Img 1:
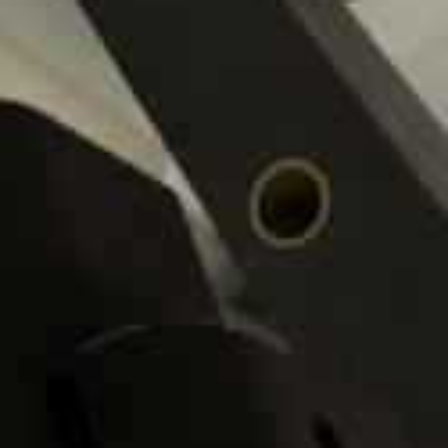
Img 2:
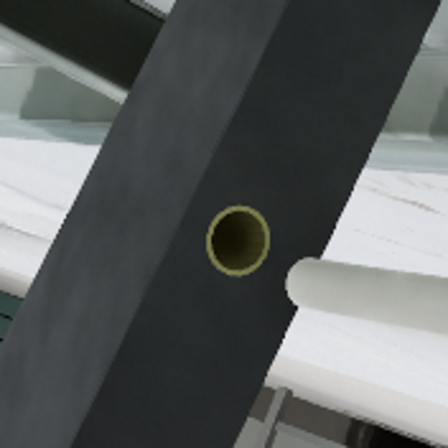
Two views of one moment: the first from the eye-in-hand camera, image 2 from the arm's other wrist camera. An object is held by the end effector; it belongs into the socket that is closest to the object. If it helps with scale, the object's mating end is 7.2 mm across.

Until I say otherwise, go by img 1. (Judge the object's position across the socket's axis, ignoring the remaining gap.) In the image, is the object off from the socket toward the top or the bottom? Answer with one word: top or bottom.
bottom
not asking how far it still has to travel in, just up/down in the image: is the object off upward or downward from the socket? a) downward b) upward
a
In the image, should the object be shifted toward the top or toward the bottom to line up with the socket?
Toward the top
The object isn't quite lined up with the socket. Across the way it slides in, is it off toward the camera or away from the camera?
toward
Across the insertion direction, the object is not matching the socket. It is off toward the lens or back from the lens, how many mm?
Toward the lens, 4 mm.
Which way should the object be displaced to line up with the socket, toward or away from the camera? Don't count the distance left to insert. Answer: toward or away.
away
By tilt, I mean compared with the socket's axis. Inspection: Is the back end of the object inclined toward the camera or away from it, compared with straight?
The back end is inclined 2° away from the camera.
